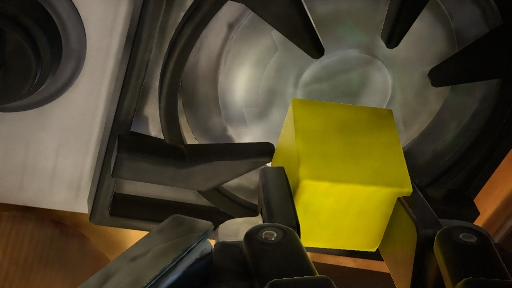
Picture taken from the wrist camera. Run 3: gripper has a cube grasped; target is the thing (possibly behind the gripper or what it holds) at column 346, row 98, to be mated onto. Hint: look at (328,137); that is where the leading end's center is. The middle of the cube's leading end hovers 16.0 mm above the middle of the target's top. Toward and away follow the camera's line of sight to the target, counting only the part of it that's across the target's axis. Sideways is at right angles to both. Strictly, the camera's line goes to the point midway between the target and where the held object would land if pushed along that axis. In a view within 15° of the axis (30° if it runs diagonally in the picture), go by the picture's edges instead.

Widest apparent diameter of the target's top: 94 px
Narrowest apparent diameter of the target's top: 73 px
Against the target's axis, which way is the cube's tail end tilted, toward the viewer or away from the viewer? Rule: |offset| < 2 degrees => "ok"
Away
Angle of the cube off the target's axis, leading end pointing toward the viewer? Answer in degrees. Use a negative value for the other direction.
6
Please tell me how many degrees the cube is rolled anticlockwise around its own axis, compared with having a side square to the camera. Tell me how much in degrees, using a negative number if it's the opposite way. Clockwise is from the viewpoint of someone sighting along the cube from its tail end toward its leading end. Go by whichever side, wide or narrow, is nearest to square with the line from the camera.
-21
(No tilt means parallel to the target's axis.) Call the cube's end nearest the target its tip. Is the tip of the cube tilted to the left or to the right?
The tip is tilted to the right.
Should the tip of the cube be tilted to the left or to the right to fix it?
The tip should be tilted to the left.
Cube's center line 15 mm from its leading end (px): (334,177)
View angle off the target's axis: 39 degrees
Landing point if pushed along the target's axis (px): (316,106)
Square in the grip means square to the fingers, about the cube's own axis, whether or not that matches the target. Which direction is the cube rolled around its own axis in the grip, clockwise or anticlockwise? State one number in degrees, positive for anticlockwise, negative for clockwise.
-7
